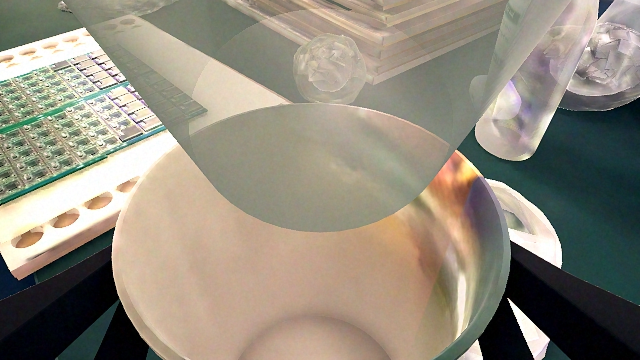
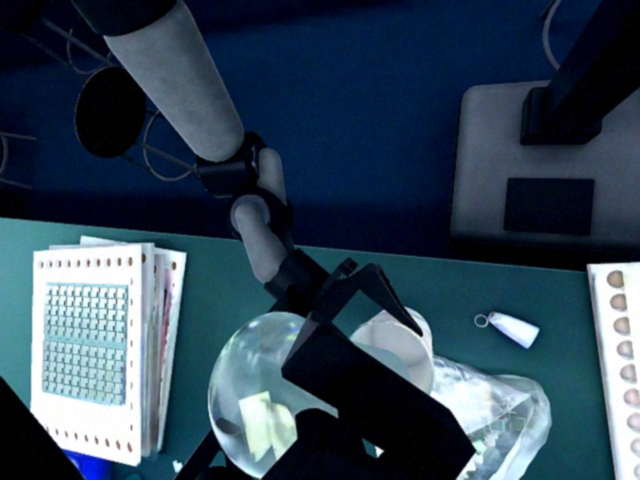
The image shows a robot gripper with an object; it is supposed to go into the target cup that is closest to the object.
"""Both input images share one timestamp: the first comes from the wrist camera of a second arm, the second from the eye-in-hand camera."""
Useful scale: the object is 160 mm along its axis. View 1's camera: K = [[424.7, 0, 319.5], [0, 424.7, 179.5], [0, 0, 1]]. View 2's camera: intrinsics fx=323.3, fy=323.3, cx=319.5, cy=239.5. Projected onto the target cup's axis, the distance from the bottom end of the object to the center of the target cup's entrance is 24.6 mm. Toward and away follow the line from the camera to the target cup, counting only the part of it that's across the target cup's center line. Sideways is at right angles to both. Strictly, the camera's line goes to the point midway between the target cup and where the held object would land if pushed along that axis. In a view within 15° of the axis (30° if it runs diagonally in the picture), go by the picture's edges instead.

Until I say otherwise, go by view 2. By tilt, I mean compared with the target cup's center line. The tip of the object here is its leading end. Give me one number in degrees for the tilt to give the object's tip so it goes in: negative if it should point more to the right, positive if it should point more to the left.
+22°

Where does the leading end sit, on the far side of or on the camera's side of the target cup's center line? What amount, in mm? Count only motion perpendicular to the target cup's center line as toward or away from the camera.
3 mm to the far side

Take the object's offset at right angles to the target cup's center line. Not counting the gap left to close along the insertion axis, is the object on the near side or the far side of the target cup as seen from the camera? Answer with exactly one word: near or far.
far

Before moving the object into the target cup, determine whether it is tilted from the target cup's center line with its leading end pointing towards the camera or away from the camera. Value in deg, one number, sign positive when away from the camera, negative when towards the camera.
7

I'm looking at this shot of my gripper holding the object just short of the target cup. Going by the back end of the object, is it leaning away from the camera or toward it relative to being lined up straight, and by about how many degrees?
Toward the camera, 7°

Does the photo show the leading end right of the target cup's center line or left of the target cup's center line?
right

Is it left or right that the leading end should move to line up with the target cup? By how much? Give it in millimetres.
3 mm left
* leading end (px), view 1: (320, 106)
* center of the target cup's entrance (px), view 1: (312, 204)
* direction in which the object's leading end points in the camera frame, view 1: [0.01, 0.41, 0.91]
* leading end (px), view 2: (381, 381)
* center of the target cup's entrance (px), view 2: (384, 367)
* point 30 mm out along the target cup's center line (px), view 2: (378, 379)
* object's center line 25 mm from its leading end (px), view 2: (367, 382)
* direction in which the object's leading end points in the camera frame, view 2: [0.59, 0.30, 0.75]
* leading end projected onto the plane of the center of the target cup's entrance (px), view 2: (385, 371)
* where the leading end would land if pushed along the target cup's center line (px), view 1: (320, 195)
